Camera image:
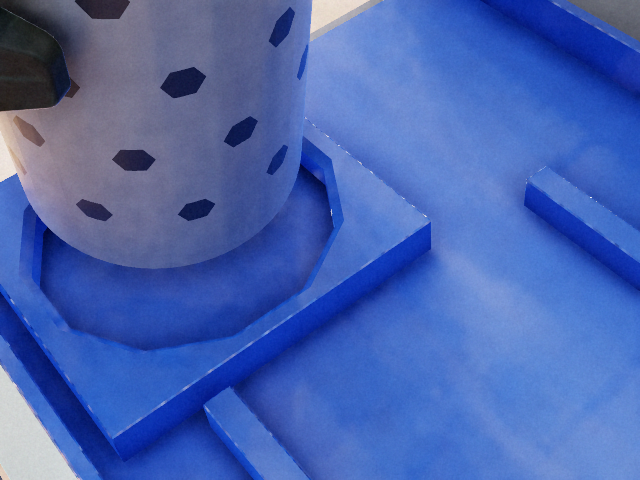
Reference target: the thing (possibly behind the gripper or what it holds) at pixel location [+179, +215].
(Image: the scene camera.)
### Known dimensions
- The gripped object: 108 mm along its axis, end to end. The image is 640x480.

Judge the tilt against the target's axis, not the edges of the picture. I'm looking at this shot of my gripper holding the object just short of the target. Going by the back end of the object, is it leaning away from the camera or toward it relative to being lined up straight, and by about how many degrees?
Toward the camera, 14°
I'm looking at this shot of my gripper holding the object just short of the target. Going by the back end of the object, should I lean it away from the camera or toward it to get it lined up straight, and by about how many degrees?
Away from the camera, 14°
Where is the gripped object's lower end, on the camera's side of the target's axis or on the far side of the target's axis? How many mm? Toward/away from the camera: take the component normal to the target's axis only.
Far side, 12 mm
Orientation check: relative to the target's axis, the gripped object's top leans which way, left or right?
Right
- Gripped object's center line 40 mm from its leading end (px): (141, 12)
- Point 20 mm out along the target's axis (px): (157, 145)
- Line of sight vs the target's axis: 44°
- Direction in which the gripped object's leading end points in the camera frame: [-0.06, 0.48, 0.88]
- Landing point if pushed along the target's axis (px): (170, 174)
